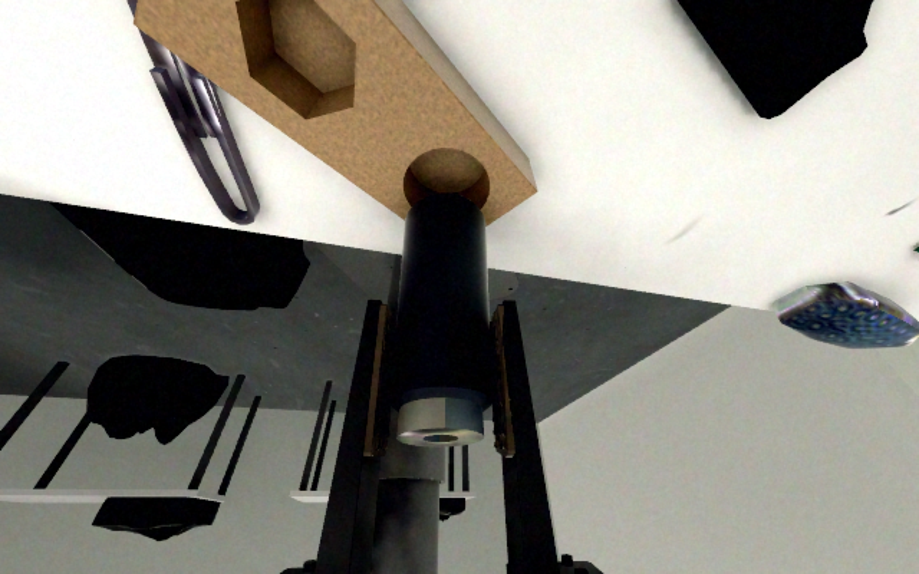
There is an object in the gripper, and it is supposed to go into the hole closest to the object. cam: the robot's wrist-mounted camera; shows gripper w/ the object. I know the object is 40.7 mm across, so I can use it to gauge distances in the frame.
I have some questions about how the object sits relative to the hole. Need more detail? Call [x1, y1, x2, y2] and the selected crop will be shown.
[190, 120, 620, 550]
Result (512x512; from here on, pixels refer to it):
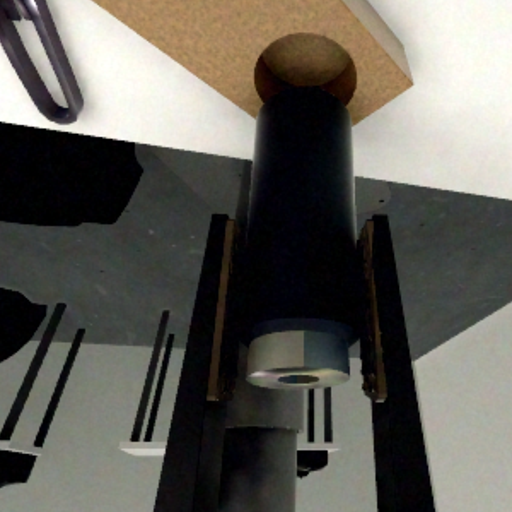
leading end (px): [304, 122]
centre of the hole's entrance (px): [305, 82]
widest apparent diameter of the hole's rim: 103 px
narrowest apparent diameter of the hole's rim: 89 px
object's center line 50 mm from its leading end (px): [303, 219]
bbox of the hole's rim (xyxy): [253, 32, 356, 122]
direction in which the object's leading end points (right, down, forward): [-0.02, -0.80, 0.60]
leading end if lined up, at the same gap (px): [305, 96]
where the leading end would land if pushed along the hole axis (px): [304, 109]

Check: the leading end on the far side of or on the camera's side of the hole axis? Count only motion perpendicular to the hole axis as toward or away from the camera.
far side

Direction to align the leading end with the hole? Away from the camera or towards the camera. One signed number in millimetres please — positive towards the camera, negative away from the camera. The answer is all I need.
13.8

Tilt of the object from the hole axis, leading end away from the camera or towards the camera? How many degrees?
towards, 1°

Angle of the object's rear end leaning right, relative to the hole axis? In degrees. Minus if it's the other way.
0
